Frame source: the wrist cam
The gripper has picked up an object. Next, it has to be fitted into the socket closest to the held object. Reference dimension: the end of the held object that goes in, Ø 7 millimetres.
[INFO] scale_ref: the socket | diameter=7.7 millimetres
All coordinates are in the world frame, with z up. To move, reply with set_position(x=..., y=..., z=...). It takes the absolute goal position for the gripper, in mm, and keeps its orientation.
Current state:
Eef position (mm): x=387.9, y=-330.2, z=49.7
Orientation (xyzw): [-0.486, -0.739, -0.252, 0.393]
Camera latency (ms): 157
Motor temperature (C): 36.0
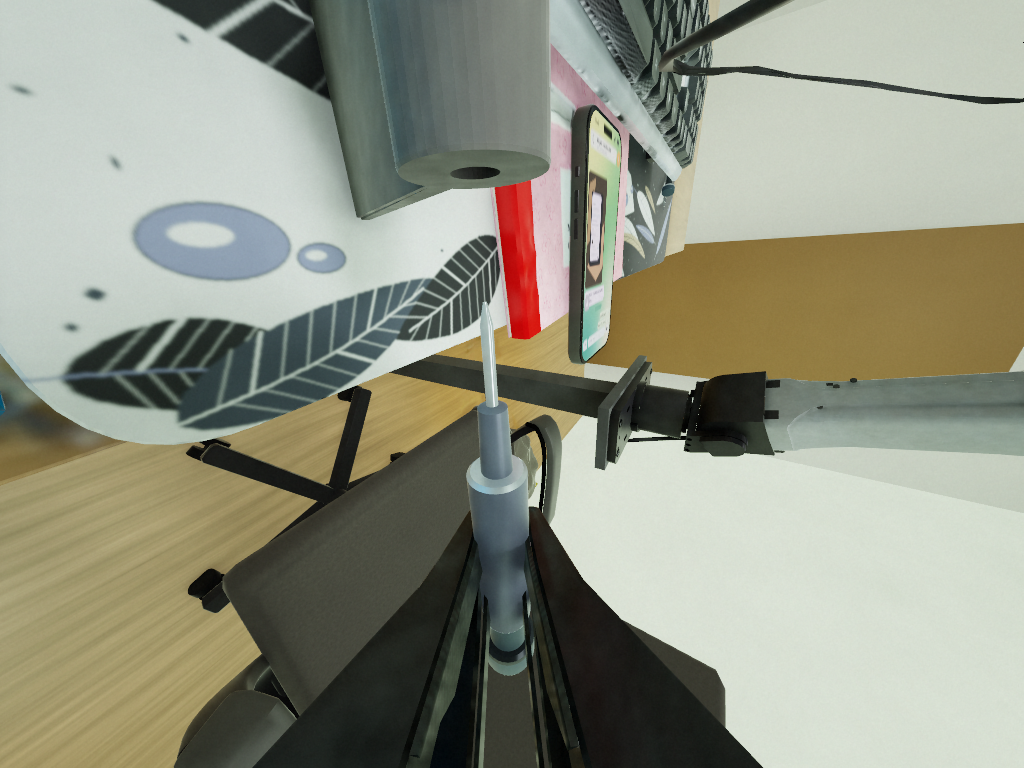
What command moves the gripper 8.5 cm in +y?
set_position(x=387.9, y=-245.2, z=49.7)
